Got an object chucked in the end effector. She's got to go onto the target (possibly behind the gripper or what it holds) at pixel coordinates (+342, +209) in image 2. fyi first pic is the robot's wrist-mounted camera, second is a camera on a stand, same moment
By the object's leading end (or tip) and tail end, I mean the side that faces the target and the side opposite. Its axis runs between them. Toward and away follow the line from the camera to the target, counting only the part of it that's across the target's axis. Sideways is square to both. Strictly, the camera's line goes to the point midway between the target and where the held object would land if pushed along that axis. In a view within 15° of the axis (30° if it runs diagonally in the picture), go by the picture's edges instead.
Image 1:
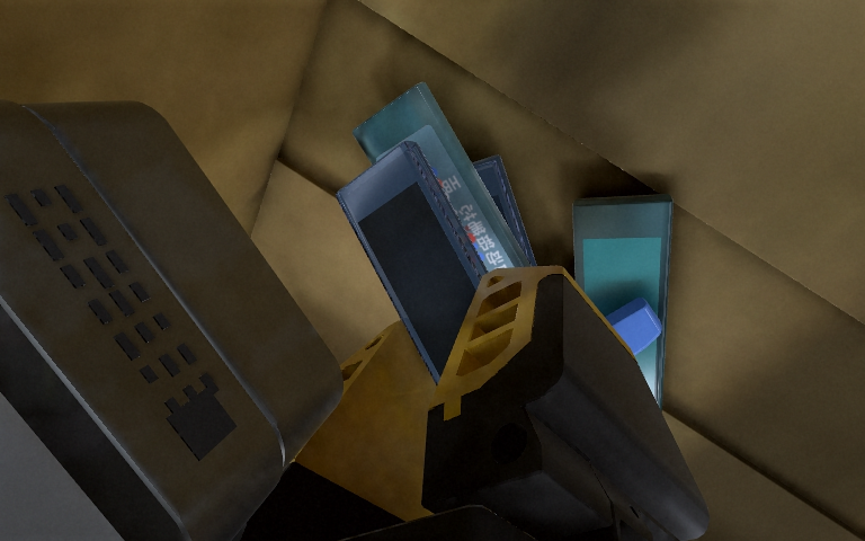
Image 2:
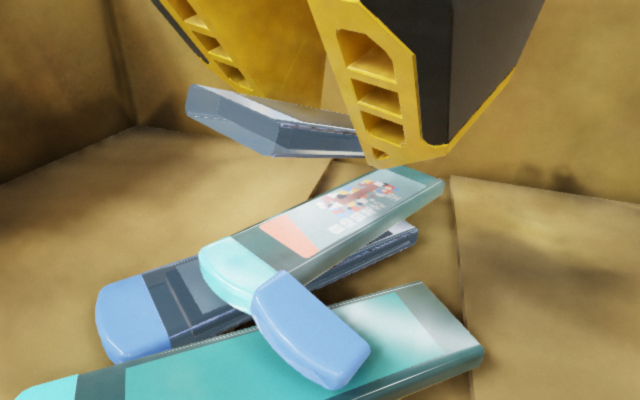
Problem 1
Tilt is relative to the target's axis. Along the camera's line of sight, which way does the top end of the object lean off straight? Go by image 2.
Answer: Away from the camera

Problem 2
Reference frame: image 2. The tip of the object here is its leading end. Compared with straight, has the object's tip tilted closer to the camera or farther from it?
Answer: Closer to the camera.

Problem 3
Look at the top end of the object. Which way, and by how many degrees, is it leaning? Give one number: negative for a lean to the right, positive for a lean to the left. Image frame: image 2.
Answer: -13°

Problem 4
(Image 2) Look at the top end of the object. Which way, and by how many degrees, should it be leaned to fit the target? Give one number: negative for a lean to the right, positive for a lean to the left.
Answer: +13°

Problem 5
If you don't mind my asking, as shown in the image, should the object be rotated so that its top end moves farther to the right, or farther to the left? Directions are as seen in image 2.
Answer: Its top end should move 13° farther to the left.

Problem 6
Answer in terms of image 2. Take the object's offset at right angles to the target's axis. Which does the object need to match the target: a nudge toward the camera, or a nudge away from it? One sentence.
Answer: It needs a nudge away from the camera.

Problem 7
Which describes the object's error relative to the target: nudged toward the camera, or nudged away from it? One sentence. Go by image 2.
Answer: It's nudged toward the camera.

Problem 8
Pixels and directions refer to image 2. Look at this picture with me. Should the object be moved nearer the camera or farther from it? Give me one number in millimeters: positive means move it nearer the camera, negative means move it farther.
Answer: -5.4 mm

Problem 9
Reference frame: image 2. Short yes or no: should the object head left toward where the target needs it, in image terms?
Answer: No

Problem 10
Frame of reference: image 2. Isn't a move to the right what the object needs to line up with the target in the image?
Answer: Yes

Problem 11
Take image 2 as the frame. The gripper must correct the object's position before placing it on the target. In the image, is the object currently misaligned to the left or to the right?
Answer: To the left
